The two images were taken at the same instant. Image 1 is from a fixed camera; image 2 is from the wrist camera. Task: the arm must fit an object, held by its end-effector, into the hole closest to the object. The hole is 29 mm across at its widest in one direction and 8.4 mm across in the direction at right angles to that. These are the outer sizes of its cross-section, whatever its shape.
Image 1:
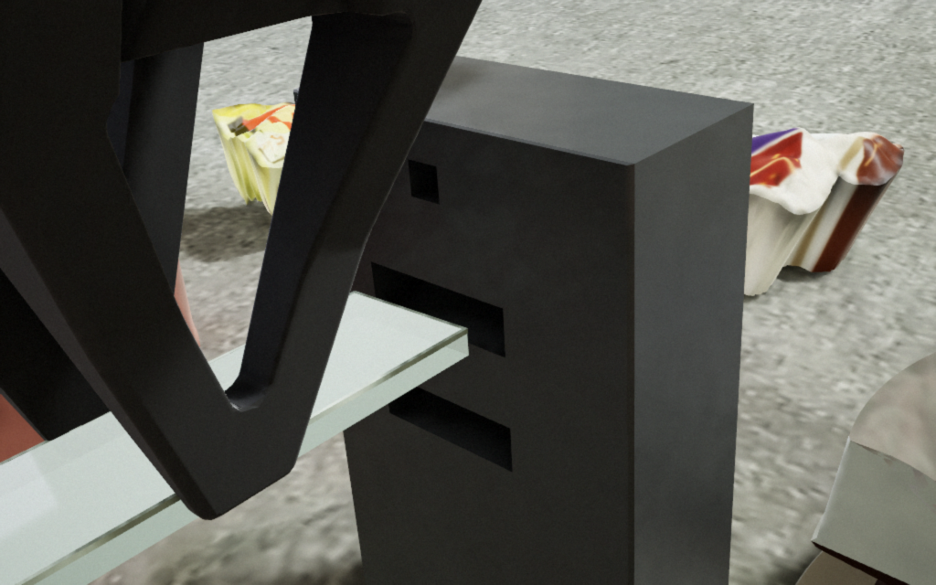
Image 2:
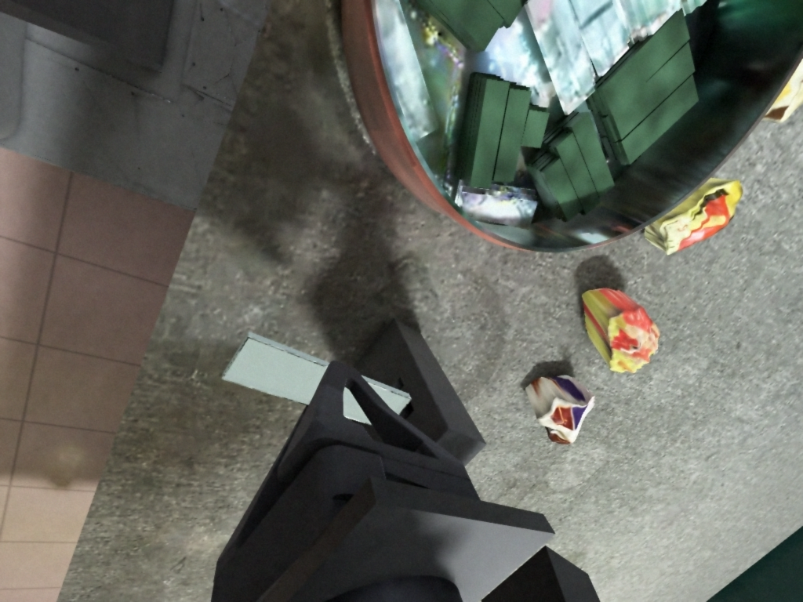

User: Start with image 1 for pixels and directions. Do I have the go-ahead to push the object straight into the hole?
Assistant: Not yet. Swing the object's tail end 3 deg further from the camera, pivoting on its leading end. Shift the object 5.6 mm nearer to the camera. Then guide it straight in.

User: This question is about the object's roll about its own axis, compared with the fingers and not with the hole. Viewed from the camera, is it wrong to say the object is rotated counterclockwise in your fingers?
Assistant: No

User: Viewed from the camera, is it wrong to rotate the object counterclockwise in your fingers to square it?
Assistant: Yes
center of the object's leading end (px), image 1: (409, 321)
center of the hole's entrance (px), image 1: (435, 307)
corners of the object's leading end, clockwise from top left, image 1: (354, 290), (467, 328), (469, 355), (357, 315)
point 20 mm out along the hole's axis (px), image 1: (339, 359)
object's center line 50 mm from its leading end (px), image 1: (143, 464)
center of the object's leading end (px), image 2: (398, 411)
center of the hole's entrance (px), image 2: (396, 422)
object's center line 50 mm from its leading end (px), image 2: (324, 386)
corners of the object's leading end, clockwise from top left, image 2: (409, 393), (411, 399), (386, 429), (384, 424)
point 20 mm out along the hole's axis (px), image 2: (369, 411)
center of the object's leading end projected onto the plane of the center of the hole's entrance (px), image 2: (400, 412)
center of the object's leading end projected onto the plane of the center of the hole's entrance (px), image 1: (416, 317)
